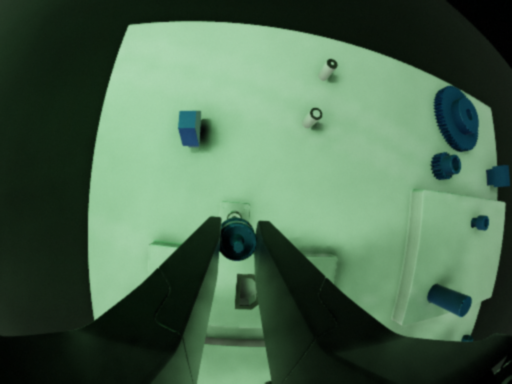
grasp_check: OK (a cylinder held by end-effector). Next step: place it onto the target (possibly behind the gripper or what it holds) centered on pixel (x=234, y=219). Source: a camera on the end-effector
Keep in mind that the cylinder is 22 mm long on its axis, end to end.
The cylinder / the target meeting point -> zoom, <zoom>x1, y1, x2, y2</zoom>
<zoom>190, 180, 290, 280</zoom>
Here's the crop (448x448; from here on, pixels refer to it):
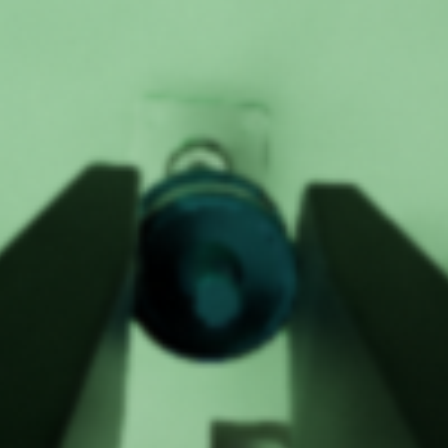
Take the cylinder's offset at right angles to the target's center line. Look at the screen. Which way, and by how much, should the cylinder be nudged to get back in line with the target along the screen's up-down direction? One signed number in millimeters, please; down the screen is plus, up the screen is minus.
-3.2 mm
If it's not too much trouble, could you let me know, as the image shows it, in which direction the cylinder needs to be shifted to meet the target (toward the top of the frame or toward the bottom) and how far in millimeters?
Toward the top of the frame, 3.2 mm
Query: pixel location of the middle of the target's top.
(199, 177)
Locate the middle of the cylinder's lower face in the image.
(205, 246)
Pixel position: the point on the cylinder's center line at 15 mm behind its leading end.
(211, 279)
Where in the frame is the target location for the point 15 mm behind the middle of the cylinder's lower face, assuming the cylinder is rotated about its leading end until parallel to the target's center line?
(207, 277)
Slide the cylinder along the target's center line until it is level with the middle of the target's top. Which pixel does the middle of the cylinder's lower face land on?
(203, 203)
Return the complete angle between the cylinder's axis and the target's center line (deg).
1.5
